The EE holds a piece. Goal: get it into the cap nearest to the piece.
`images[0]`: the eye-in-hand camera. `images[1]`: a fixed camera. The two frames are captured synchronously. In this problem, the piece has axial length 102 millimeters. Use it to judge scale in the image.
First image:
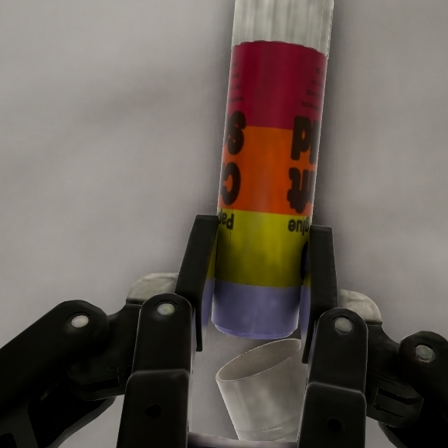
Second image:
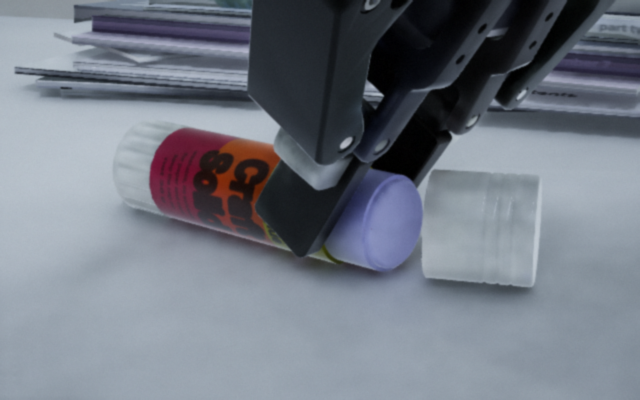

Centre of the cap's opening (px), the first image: (259, 358)
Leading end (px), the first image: (253, 329)
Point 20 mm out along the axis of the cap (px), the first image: (236, 298)
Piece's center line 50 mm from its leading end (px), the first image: (268, 168)
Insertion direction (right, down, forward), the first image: [0.35, 0.93, 0.05]
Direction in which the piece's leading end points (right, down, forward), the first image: [-0.09, 0.99, 0.04]
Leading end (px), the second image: (398, 224)
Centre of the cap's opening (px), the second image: (429, 223)
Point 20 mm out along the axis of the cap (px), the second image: (356, 217)
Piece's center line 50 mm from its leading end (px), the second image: (263, 192)
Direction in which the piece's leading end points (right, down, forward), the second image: [0.76, 0.18, -0.62]
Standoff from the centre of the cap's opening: 8.9 mm
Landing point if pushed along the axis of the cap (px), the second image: (430, 227)
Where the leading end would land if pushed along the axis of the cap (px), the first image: (264, 355)
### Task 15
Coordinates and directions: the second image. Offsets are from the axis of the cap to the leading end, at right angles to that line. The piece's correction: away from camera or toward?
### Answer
Toward the camera.
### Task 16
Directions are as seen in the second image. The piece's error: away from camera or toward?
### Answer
Away from the camera.
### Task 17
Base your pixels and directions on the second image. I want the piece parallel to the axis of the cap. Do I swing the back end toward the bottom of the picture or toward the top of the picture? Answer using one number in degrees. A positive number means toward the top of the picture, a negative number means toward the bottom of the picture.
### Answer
-8
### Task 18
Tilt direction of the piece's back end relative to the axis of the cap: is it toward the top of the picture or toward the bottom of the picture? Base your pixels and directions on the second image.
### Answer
Up
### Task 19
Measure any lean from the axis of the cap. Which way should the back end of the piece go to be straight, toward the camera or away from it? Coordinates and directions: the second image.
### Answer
Toward the camera, by 25°.
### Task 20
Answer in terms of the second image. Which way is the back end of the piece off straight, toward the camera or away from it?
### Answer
Away from the camera, by 25°.
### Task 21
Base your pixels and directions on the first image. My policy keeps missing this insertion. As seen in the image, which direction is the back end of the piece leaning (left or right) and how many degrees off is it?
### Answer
Right, 26 degrees
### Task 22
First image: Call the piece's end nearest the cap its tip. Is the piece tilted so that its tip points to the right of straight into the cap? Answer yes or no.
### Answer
no
